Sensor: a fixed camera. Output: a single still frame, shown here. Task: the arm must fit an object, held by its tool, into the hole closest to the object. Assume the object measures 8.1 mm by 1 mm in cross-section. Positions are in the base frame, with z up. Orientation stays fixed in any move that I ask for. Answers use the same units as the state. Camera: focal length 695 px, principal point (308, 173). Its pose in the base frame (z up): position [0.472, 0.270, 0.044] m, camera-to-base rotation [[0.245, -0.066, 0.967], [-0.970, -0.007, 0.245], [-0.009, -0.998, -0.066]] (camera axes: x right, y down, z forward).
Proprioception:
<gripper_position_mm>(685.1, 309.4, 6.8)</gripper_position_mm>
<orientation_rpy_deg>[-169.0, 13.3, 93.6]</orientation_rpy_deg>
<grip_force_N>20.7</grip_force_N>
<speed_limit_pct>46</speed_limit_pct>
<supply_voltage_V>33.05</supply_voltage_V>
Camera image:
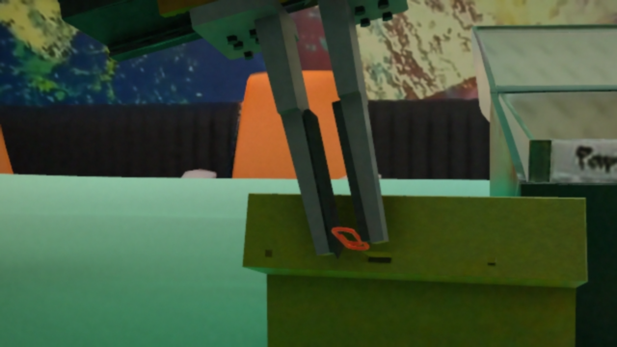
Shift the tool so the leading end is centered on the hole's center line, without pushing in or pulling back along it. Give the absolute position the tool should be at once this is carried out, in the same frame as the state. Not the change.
(684.5, 304.8, 4.9)
